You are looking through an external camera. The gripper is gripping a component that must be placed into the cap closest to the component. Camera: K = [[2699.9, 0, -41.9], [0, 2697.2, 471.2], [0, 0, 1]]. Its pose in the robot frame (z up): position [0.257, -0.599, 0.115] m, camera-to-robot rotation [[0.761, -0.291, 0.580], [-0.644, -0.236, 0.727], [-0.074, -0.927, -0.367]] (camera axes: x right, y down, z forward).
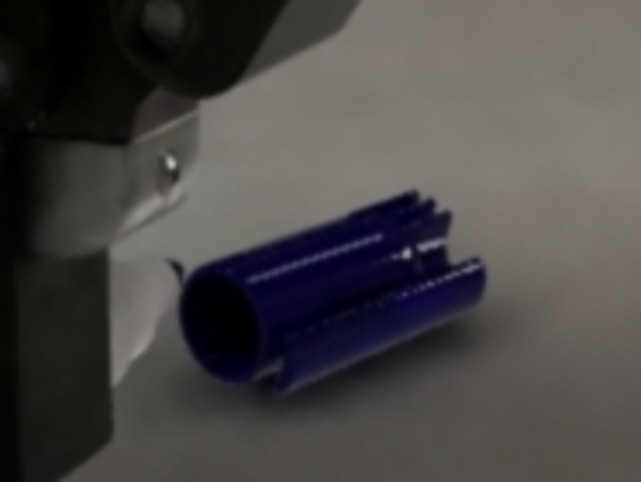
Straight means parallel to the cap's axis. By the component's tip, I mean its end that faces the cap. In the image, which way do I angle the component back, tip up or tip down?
Tip down
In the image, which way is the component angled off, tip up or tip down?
Tip up
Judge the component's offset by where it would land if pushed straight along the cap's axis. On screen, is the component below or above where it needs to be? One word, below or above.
above
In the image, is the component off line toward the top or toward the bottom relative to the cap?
Toward the top
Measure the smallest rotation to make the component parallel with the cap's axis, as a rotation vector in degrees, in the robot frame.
[0, -4, -21]
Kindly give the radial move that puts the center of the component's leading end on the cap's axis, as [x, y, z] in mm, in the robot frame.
[0.0, -0.6, -8.7]
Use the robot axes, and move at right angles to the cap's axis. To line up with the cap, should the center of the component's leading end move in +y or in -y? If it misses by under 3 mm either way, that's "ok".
ok
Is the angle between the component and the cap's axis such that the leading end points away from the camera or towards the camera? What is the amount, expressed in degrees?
21° away
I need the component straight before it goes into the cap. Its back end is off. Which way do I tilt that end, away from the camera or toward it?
Away from the camera.
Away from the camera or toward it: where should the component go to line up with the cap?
Away from it
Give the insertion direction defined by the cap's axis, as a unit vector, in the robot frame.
[1.00, 0.00, 0.01]
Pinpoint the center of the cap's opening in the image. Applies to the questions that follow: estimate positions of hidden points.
(221, 325)
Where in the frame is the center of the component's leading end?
(178, 269)
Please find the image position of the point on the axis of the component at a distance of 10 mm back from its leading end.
(143, 290)
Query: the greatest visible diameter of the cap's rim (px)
107
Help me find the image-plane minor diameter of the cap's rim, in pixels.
71
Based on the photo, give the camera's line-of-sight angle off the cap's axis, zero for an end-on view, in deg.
48
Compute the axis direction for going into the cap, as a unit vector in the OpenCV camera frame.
[0.76, -0.30, 0.58]
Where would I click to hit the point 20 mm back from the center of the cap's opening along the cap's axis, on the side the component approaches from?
(102, 369)
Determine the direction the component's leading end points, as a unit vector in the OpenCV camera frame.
[0.48, -0.30, 0.82]
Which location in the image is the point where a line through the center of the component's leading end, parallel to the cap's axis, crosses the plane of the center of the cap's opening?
(214, 257)
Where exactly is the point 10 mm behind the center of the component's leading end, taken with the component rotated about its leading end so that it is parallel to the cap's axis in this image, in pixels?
(118, 291)
